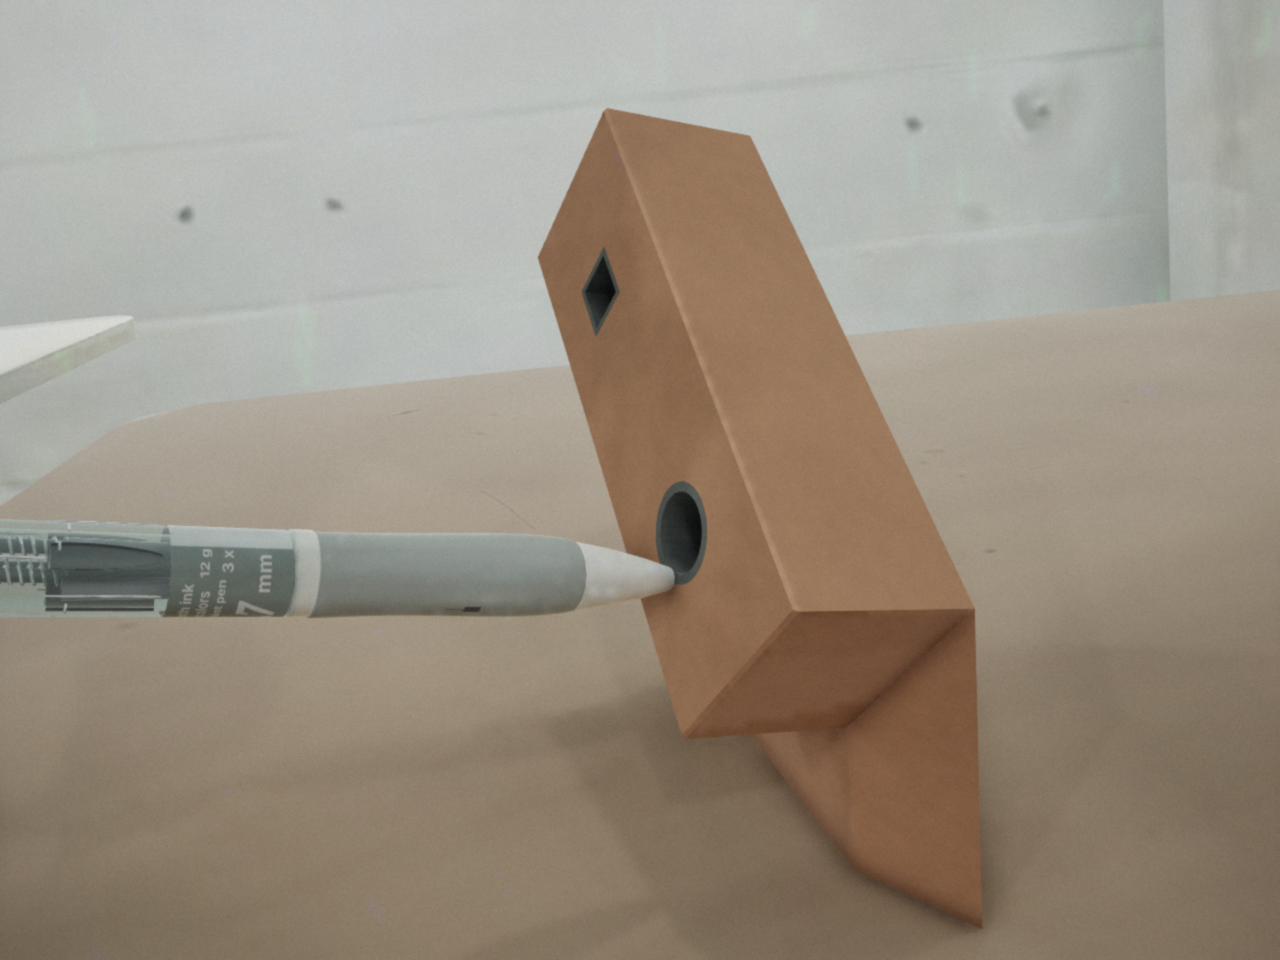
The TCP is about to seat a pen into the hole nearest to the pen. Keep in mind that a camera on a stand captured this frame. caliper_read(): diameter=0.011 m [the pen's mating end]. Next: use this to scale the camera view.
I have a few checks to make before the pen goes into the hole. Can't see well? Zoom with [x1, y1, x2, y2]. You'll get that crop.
[410, 420, 770, 780]
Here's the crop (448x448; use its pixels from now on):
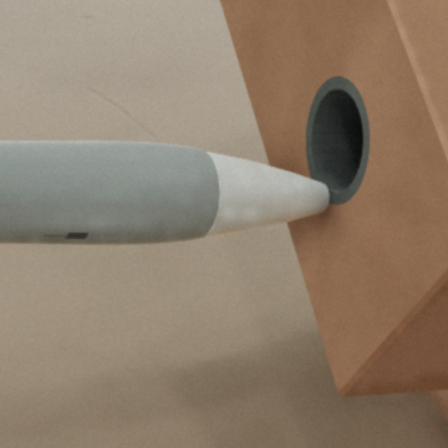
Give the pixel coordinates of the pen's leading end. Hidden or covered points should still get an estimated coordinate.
(323,197)
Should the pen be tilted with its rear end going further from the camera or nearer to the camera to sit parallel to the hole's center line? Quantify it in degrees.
further, 1.4°
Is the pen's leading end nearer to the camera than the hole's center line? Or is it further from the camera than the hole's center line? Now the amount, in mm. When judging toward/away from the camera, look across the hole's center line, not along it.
further, 2.6 mm
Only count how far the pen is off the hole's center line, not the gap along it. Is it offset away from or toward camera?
Away
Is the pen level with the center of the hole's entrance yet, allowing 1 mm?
yes
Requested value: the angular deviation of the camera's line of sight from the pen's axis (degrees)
59.6°
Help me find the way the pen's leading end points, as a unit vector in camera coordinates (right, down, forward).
[0.87, 0.05, 0.48]
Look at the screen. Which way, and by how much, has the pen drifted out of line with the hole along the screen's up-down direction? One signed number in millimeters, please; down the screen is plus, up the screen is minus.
+6.5 mm
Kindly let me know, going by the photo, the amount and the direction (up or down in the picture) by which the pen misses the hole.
Down, 6.5 mm
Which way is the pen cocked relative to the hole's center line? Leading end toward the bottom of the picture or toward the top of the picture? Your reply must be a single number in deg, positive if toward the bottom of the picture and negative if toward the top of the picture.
1.0
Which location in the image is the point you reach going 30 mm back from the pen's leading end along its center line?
(75,193)
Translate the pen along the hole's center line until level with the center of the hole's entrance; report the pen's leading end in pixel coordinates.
(325,197)
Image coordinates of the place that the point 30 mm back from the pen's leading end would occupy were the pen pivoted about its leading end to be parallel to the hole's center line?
(72,197)
